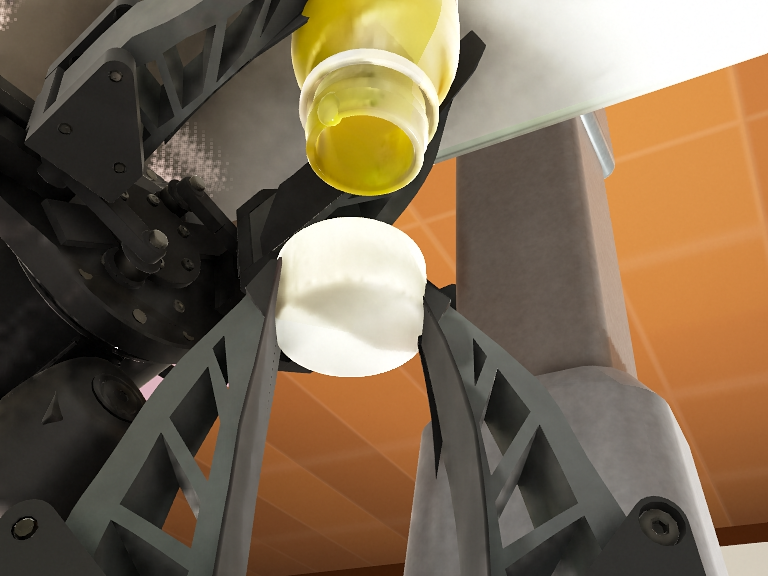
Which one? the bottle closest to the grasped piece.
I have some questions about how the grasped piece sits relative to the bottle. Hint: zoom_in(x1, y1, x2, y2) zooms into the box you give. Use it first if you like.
zoom_in(180, 20, 570, 410)
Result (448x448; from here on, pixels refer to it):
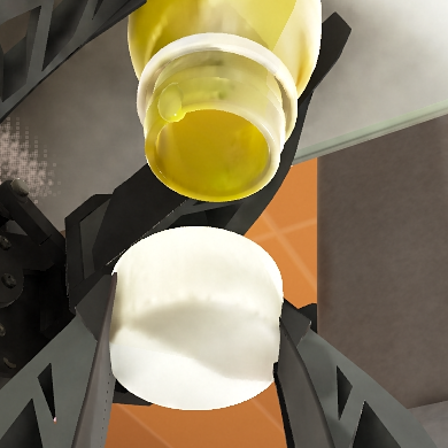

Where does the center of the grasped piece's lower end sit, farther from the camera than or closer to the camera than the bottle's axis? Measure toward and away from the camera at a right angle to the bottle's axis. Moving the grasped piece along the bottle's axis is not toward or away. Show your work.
Leading end at (196, 289), bottle at (208, 154)
Gap along the axis ≈ 23.7 mm
Pushed straight on, it lands at (205, 196)
Its miss has a component of 41.3 px farther from the camera
Scale that way ≈ 3.71 px/mm
Offset = 41.3 / 3.71 = 11.1 mm
=> Farther

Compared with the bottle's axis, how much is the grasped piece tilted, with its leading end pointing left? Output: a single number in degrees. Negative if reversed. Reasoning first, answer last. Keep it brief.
Leading end at (196, 289)
10 mm back along its center line: (196, 330)
If it were straight, that would be at (191, 333)
The difference has a component of 4.1 px right
At about 5.7 px/mm, that's 4.1 / 5.7 = 0.7 mm
Its back end leans asin(0.7 / 10) = 4° that way, so its leading end points left
=> 4

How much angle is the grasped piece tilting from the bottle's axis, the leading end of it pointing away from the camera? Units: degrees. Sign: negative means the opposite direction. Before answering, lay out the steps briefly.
Leading end at (196, 289)
10 mm back along its center line: (196, 330)
If it were straight, that would be at (191, 333)
The difference has a component of 3.6 px closer to the camera
At about 3.27 px/mm, that's 3.6 / 3.27 = 1.1 mm
Its back end leans asin(1.1 / 10) = 6° that way, so its leading end points farther from the camera
=> 6

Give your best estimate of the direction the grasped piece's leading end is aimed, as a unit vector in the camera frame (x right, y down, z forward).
[-0.03, -0.73, 0.68]

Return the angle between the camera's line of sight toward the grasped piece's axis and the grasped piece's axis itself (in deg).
46

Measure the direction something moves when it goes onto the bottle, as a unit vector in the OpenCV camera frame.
[0.05, -0.80, 0.60]
